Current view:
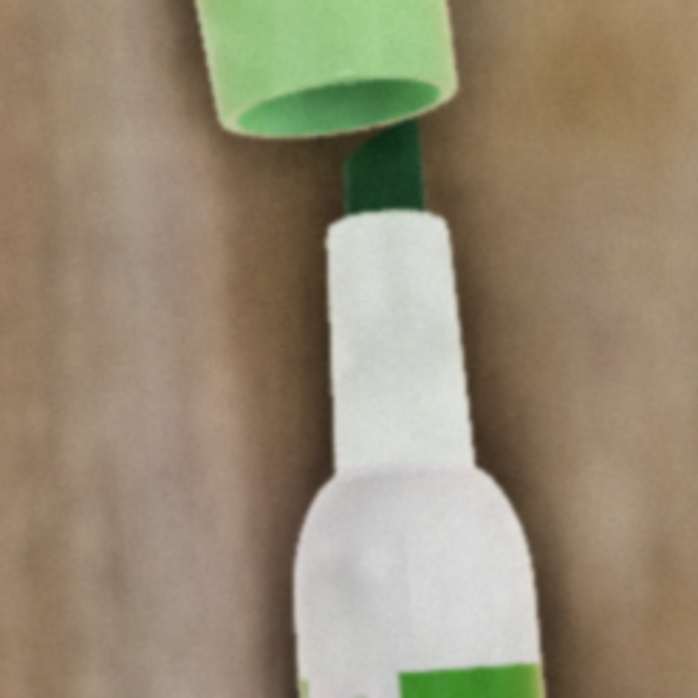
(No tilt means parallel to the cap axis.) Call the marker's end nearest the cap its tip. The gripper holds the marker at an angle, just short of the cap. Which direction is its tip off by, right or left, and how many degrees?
Right, 5 degrees

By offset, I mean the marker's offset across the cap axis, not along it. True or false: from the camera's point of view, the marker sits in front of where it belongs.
False

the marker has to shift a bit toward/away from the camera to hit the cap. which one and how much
toward, 2 mm

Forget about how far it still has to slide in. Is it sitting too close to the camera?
No

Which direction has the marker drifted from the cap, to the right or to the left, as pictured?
It has drifted to the right.

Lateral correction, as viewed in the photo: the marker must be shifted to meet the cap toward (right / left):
Left

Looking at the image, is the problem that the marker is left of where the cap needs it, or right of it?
It's right of it.
